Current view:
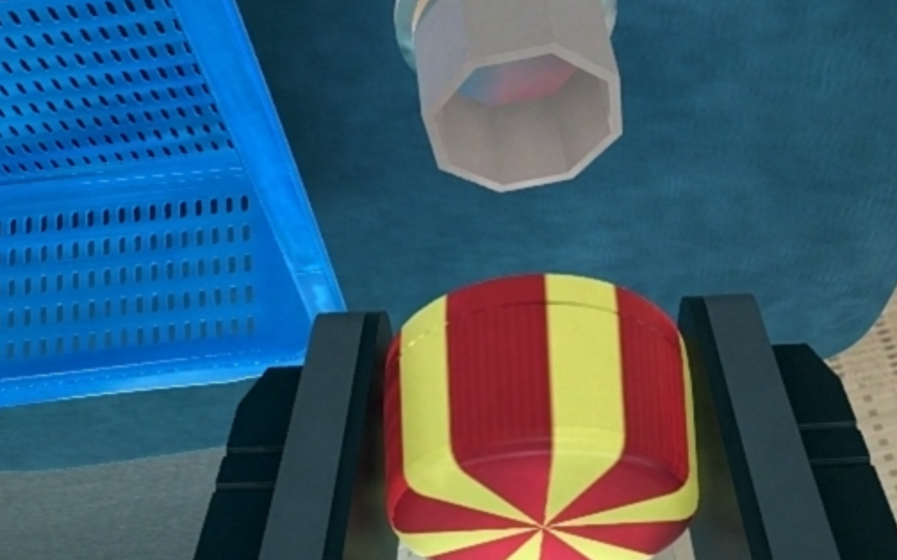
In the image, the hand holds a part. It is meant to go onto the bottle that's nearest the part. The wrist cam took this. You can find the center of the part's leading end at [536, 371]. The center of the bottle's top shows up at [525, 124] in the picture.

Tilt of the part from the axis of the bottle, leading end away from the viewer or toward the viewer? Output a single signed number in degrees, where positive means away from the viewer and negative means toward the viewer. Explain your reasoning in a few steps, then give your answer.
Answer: Leading end at [536, 371]
10 mm back along its center line: [539, 453]
If it were straight, that would be at [549, 458]
The difference has a component of 5.6 px toward the viewer
At about 3.85 px/mm, that's 5.6 / 3.85 = 1.5 mm
Its back end leans asin(1.5 / 10) = 9° that way, so its leading end points away from the viewer
So: +9
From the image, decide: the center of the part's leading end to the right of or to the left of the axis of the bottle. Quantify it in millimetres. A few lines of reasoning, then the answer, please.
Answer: Leading end at [536, 371], bottle at [525, 124]
Gap along the axis ≈ 35.1 mm
Pushed straight on, it lands at [497, 126]
Its miss has a component of 28.3 px to the left
Scale that way ≈ 7.96 px/mm
Offset = 28.3 / 7.96 = 3.6 mm
So: left, 3.6 mm
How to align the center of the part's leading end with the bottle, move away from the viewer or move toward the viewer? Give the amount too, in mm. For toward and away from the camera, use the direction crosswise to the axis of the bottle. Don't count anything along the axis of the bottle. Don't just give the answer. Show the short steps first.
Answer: Leading end at [536, 371], bottle at [525, 124]
Gap along the axis ≈ 35.1 mm
Pushed straight on, it lands at [497, 126]
Its miss has a component of 2.6 px toward the viewer
Scale that way ≈ 5.56 px/mm
Offset = 2.6 / 5.56 = 0.5 mm
So: away, 0.5 mm
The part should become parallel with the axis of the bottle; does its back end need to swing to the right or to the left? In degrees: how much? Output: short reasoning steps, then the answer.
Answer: Leading end at [536, 371]
10 mm back along its center line: [539, 453]
If it were straight, that would be at [549, 458]
The difference has a component of 8.6 px to the left
At about 9.99 px/mm, that's 8.6 / 9.99 = 0.9 mm
Its back end leans asin(0.9 / 10) = 5° that way, so its leading end points to the right
So: right, 5 deg
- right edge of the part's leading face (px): [686, 357]
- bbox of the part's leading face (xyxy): [386, 271, 684, 449]
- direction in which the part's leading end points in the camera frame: [-0.03, -0.79, 0.62]
